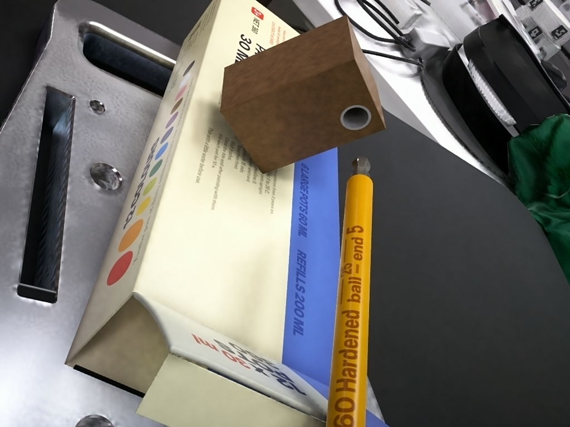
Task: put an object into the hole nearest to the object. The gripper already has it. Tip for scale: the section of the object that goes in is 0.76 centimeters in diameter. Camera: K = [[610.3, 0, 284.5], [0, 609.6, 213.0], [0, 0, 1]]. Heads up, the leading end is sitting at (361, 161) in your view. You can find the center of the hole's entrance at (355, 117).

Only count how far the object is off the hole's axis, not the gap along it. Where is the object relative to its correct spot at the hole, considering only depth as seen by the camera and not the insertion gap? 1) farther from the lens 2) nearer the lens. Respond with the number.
2
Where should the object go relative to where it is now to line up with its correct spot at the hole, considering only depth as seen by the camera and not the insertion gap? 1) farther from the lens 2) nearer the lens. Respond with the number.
1
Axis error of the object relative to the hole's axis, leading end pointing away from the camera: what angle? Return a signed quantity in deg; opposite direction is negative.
+7
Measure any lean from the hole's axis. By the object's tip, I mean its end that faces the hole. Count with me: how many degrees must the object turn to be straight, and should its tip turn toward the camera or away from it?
7 degrees, toward the camera.
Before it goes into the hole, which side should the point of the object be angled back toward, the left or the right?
It should be angled back toward the left.
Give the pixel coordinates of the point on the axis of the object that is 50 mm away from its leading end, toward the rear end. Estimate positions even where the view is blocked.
(353, 277)
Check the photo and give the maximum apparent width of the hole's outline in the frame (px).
25 px
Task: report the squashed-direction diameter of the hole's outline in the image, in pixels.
20 px
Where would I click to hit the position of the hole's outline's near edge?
(354, 107)
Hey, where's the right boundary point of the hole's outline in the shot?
(368, 115)
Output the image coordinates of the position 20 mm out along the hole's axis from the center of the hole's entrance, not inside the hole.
(361, 156)
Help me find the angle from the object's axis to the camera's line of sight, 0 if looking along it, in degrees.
35°
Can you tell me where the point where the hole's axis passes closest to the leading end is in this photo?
(363, 162)
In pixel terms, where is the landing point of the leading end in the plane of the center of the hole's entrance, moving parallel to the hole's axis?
(354, 116)
